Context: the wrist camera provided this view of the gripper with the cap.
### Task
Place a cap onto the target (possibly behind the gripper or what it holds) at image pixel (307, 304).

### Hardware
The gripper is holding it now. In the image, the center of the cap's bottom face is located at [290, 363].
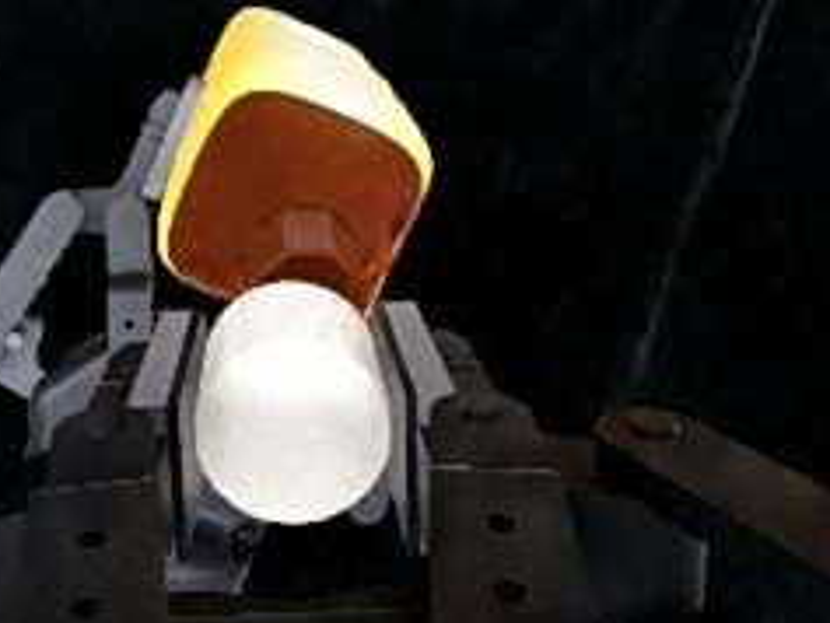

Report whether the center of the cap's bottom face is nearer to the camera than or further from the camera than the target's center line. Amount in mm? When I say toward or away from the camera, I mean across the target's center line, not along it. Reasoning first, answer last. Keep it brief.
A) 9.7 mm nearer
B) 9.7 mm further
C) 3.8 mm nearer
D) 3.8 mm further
Leading end at [290, 363], target at [307, 304]
Gap along the axis ≈ 14.8 mm
Pushed straight on, it lands at [287, 325]
Its miss has a component of 19.0 px further from the camera
Scale that way ≈ 4.99 px/mm
Offset = 19.0 / 4.99 = 3.8 mm
Answer: D

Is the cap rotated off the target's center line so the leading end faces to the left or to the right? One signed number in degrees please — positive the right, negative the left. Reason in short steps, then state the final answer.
Leading end at [290, 363]
20 mm back along its center line: [292, 418]
If it were straight, that would be at [294, 426]
The difference has a component of 1.1 px to the left
At about 6.7 px/mm, that's 1.1 / 6.7 = 0.2 mm
Its back end leans asin(0.2 / 20) = 1° that way, so its leading end points to the right
Answer: +1
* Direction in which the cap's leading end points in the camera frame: [-0.01, -0.17, 0.99]
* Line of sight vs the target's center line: 24 deg
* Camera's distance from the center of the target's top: 17.5 cm
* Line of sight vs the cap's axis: 24 deg
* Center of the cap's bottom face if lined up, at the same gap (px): [312, 340]
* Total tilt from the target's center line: 4 deg
